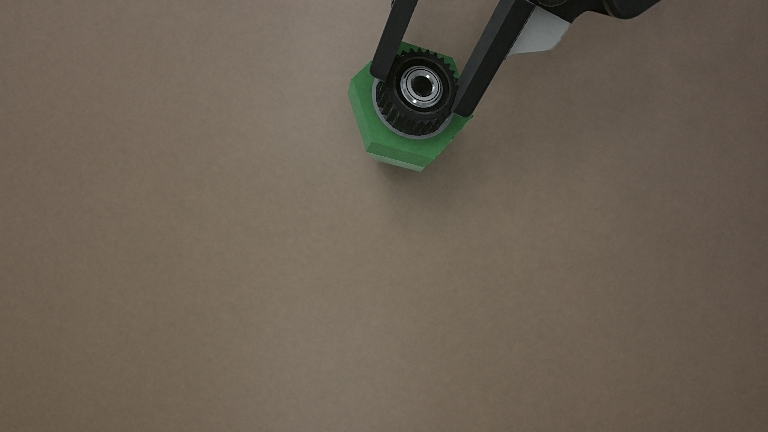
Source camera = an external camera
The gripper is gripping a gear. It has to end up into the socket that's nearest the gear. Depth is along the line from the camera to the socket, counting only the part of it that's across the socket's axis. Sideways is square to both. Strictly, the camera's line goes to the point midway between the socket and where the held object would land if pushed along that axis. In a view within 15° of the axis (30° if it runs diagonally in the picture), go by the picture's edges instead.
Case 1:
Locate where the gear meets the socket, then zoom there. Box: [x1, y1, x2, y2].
[340, 60, 490, 210]
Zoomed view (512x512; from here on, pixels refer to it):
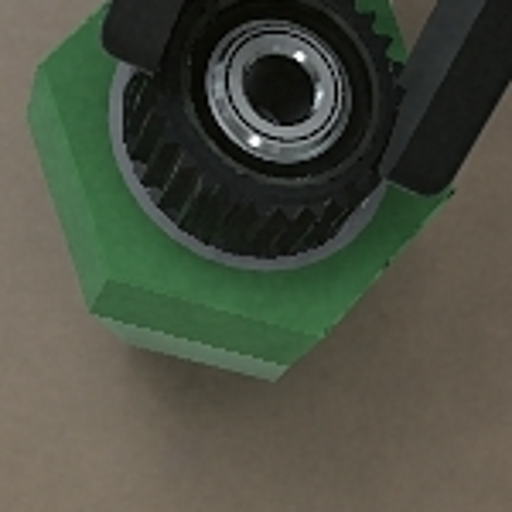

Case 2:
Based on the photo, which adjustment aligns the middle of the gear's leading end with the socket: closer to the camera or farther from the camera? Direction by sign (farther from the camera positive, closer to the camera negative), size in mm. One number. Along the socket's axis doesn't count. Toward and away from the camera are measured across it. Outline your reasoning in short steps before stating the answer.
Leading end at (248, 138), socket at (254, 127)
Gap along the axis ≈ 2.2 mm
Pushed straight in, it lands at (243, 146)
Its miss has a component of 22.3 px closer to the camera
Scale that way ≈ 7.91 px/mm
Offset = 22.3 / 7.91 = 2.8 mm
So: 2.8

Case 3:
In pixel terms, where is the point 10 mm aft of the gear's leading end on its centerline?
(276, 95)

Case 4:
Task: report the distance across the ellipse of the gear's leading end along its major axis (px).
256 px

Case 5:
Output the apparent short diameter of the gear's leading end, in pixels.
227 px

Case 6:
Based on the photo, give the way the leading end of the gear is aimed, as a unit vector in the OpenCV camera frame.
[-0.21, 0.13, 0.97]

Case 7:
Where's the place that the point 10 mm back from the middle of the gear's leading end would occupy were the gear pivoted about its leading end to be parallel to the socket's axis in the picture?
(276, 95)

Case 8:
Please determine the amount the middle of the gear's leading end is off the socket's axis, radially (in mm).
2.8 mm
